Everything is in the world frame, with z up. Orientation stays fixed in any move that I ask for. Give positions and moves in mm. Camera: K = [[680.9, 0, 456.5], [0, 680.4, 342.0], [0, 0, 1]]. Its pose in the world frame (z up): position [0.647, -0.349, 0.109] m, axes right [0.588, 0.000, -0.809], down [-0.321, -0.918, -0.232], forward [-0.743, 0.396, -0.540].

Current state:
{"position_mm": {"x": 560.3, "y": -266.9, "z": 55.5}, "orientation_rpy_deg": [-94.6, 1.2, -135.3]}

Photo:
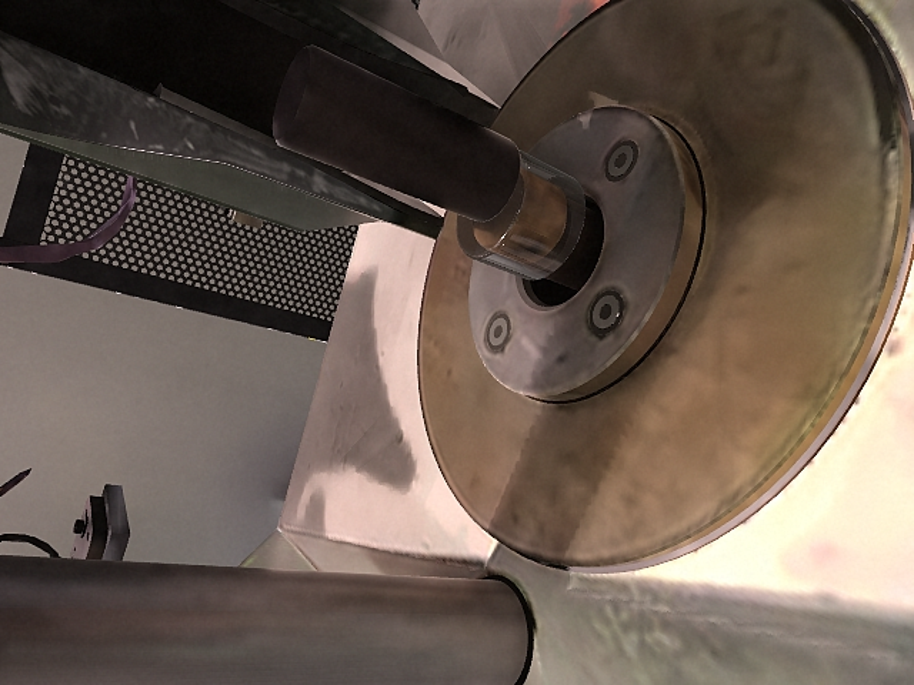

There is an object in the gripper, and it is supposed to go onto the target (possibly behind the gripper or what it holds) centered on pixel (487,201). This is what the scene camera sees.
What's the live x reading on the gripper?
560.3 mm
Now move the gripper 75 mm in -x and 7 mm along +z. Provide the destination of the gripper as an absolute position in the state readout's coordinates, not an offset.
{"x": 485.3, "y": -266.9, "z": 62.5}
